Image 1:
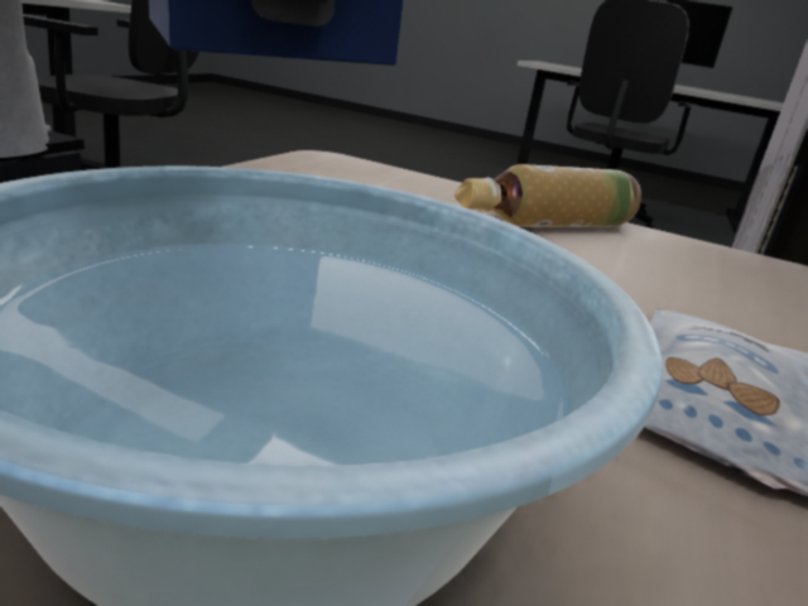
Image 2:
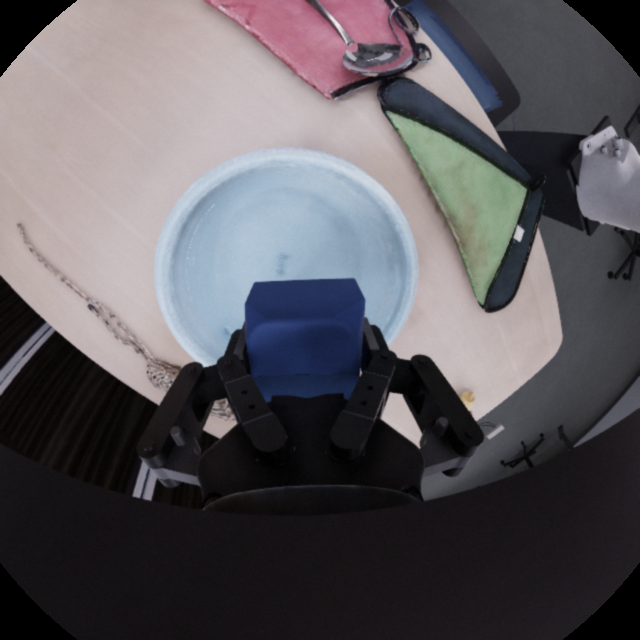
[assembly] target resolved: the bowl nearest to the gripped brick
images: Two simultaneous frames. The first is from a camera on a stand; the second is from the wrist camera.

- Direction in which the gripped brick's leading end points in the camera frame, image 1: [-0.13, 0.88, 0.46]
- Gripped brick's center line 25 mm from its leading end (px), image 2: (306, 345)
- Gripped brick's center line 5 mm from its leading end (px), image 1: (266, 25)
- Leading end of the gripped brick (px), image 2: (306, 325)
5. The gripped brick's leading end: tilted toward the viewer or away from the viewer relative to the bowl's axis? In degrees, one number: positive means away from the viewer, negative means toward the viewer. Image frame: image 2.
3
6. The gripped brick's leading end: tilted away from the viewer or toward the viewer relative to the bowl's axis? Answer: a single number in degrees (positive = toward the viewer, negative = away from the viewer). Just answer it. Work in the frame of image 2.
-3
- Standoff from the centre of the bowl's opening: 83.2 mm
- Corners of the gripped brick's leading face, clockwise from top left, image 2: (253, 281), (355, 277), (350, 361), (264, 364)
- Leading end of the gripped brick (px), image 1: (266, 42)
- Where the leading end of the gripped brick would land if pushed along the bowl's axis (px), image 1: (252, 276)
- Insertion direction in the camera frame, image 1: [-0.15, 0.91, 0.40]
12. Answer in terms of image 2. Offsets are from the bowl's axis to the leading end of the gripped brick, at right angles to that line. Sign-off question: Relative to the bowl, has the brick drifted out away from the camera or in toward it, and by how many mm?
In toward the camera, 10.7 mm
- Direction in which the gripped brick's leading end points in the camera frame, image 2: [-0.06, -0.48, 0.87]
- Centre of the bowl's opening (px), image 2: (286, 288)
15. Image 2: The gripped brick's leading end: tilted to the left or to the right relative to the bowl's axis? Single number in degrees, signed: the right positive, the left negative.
3
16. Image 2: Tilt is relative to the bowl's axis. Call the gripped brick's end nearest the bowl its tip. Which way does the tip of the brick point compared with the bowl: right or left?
Right
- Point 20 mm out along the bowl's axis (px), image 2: (286, 298)
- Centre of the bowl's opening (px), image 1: (289, 290)
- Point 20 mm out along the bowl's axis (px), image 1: (294, 239)
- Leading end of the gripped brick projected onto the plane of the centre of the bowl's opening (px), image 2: (300, 277)
